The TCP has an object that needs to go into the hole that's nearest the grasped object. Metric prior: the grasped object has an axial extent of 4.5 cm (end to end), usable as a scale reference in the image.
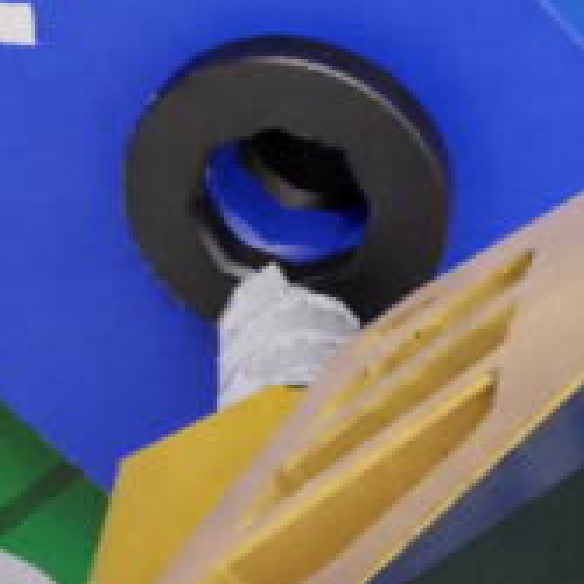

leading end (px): (288,319)
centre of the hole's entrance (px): (281,211)
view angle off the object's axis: 31 deg
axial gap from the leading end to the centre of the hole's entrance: 2 mm
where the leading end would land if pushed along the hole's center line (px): (294,302)
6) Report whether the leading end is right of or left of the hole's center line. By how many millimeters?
right, 3 mm
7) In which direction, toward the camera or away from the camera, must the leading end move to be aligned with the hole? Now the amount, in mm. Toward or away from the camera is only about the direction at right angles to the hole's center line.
toward, 7 mm
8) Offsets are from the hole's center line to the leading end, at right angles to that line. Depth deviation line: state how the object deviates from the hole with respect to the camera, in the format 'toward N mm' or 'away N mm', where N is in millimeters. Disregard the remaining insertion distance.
away 7 mm
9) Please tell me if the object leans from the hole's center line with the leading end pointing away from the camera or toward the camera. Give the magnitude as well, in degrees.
away, 8 deg
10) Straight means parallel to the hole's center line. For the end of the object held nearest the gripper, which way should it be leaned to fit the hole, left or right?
left
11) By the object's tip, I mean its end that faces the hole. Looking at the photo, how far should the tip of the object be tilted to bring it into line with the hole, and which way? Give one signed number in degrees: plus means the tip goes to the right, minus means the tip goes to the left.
12°
